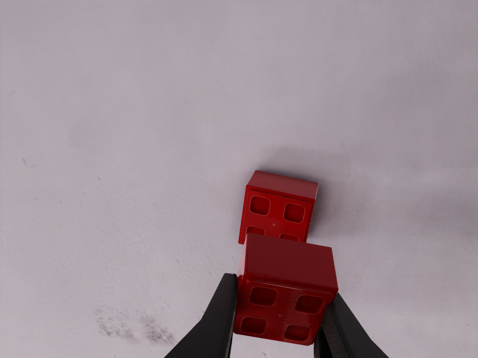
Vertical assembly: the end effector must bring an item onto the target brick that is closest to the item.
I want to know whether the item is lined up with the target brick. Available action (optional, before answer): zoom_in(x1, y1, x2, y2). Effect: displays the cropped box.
zoom_in(210, 160, 400, 350)
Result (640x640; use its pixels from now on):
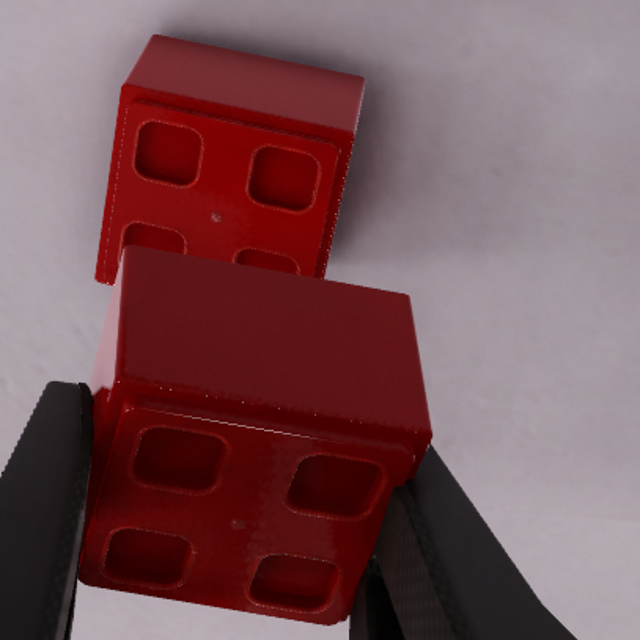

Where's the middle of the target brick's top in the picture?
x=216, y=217

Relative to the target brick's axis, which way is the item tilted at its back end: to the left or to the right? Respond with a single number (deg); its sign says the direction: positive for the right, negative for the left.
12

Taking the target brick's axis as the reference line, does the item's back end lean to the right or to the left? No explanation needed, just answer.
right

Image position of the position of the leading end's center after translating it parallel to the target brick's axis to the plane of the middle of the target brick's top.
x=273, y=230

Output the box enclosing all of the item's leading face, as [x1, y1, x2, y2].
[75, 242, 412, 481]

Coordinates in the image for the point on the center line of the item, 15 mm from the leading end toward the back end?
x=237, y=476

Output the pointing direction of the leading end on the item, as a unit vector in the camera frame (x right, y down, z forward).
[0.06, -0.56, 0.82]

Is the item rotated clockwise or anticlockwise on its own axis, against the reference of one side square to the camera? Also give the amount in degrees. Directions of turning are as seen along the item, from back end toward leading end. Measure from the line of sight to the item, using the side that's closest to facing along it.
14 deg clockwise

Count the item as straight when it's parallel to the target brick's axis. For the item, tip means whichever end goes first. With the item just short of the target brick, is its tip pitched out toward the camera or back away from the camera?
Out toward the camera

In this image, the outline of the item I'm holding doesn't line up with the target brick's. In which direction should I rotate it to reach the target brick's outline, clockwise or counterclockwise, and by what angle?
Counterclockwise, 5°.

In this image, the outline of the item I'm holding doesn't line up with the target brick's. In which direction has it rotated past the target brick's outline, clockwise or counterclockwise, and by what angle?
Clockwise, 5°.

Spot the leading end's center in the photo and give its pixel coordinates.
x=235, y=368

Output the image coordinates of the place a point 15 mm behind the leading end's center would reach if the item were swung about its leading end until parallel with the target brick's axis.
x=212, y=450

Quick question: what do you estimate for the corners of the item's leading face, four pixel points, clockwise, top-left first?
x=125, y=242, x=412, y=293, x=333, y=481, x=75, y=436

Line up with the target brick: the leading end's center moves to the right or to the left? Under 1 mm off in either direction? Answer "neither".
left

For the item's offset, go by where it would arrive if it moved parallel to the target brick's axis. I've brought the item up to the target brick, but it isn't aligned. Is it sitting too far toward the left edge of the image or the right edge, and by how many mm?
The right edge, 7.7 mm
